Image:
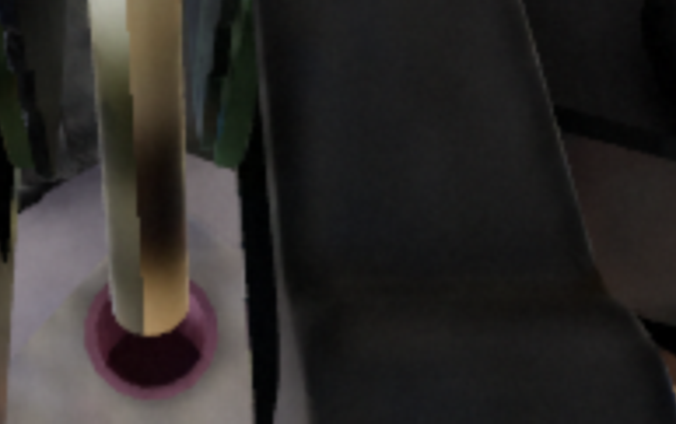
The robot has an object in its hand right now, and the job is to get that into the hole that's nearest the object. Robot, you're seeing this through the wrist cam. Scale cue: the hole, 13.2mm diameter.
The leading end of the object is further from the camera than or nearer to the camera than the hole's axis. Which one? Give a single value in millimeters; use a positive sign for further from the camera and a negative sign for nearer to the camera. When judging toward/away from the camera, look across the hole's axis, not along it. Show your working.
Leading end at [150, 303], hole at [151, 330]
Gap along the axis ≈ 7.8 mm
Pushed straight in, it lands at [152, 330]
Its miss has a component of 0.3 px further from the camera
Scale that way ≈ 8.37 px/mm
Offset = 0.3 / 8.37 = 0.0 mm
Answer: 0.0
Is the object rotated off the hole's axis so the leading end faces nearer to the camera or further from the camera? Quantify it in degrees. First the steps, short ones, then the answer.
Leading end at [150, 303]
30 mm back along its center line: [140, 102]
If it were straight, that would be at [141, 174]
The difference has a component of 77.6 px further from the camera
At about 8.95 px/mm, that's 77.6 / 8.95 = 8.7 mm
Its tail end leans asin(8.7 / 30) = 17° that way, so its leading end points nearer to the camera
Answer: Nearer, 17°
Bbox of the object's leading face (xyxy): [111, 271, 189, 336]
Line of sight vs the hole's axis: 22°
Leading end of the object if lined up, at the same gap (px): [149, 303]
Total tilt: 17°
